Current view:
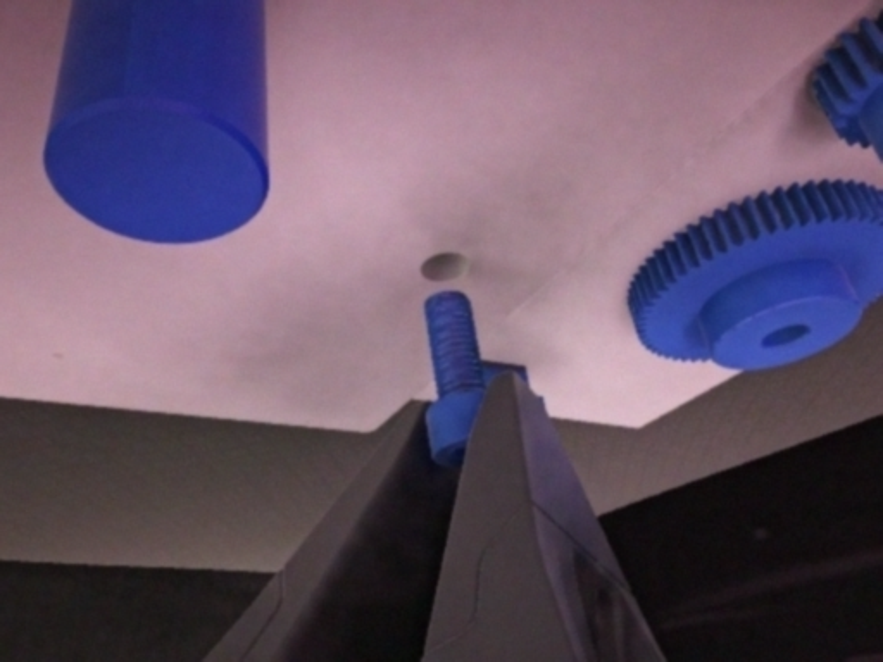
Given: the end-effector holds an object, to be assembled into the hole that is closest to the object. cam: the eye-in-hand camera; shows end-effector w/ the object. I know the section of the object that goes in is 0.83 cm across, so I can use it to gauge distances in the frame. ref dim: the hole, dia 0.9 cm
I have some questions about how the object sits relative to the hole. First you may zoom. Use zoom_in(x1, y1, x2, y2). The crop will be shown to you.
zoom_in(250, 190, 530, 470)
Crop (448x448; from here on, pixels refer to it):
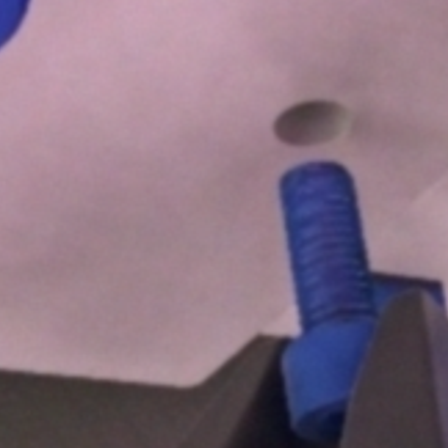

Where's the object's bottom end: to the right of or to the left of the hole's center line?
left

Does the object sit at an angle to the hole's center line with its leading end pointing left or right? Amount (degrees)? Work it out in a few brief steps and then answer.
Leading end at (315, 181)
20 mm back along its center line: (345, 344)
If it were straight, that would be at (343, 345)
The difference has a component of 1.9 px right
At about 9.84 px/mm, that's 1.9 / 9.84 = 0.2 mm
Its rear end leans asin(0.2 / 20) = 1° that way, so its leading end points left
Answer: left, 1°

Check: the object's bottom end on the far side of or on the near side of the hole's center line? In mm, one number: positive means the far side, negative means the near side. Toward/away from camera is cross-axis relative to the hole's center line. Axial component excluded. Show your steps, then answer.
Leading end at (315, 181), hole at (313, 125)
Gap along the axis ≈ 9.1 mm
Pushed straight in, it lands at (304, 114)
Its miss has a component of 11.7 px to the near side
Scale that way ≈ 4.94 px/mm
Offset = 11.7 / 4.94 = 2.4 mm
Answer: -2.4
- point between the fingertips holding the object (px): (367, 328)
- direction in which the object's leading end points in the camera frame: [-0.15, -0.85, 0.50]
